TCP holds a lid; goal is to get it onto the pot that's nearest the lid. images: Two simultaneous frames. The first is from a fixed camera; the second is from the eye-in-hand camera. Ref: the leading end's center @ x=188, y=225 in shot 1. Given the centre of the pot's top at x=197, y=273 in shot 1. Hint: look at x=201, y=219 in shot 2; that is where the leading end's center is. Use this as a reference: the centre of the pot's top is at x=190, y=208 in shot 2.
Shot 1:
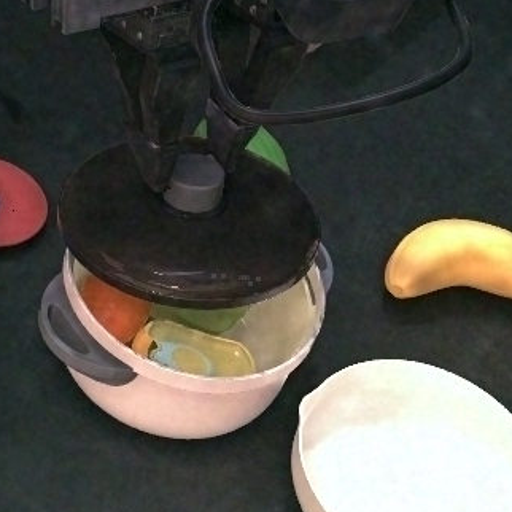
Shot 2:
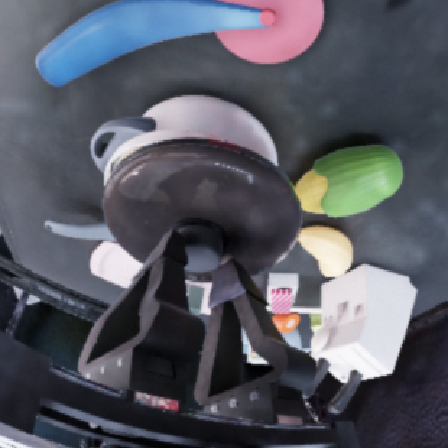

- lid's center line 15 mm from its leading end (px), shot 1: x=192, y=197
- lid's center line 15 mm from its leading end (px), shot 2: x=198, y=238
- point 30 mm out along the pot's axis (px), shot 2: x=180, y=248
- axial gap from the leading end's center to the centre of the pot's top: 14.7 mm
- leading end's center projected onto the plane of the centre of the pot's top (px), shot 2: x=205, y=199
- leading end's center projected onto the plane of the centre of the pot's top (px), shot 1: x=180, y=247
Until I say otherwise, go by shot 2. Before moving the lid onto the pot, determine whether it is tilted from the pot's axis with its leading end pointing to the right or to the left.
left
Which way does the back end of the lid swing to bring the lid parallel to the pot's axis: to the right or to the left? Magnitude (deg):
left, 3°
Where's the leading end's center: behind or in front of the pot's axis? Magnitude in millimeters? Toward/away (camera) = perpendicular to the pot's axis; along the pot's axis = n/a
in front, 13.8 mm
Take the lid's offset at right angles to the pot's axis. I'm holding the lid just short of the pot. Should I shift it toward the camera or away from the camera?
I should shift it away from the camera.
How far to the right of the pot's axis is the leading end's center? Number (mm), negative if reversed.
8.0
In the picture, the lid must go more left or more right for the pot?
More left
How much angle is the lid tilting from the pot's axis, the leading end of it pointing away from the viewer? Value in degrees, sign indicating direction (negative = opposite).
10
